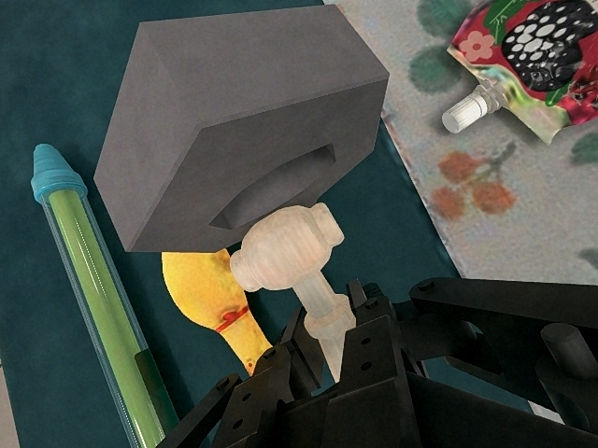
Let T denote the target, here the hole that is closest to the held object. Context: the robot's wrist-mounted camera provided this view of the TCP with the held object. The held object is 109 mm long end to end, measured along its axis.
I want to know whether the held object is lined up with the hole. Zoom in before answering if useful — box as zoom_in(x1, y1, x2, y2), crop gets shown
zoom_in(100, 0, 460, 360)
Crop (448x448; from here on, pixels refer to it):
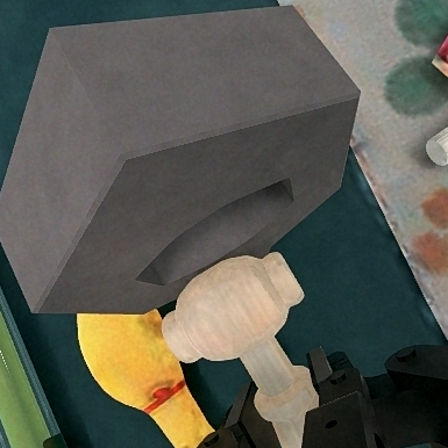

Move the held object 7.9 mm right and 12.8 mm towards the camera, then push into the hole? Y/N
No. Swing the held object's tail end 21.4 degrees towards the camera, pivoting on its leading end. Then make that move, and push it straight in.

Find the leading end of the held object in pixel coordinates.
(208, 269)

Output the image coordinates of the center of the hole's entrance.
(219, 238)

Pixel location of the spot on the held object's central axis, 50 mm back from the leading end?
(281, 386)

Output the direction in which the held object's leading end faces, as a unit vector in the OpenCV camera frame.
[-0.51, -0.84, -0.17]

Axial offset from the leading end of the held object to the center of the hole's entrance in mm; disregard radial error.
2.9 mm
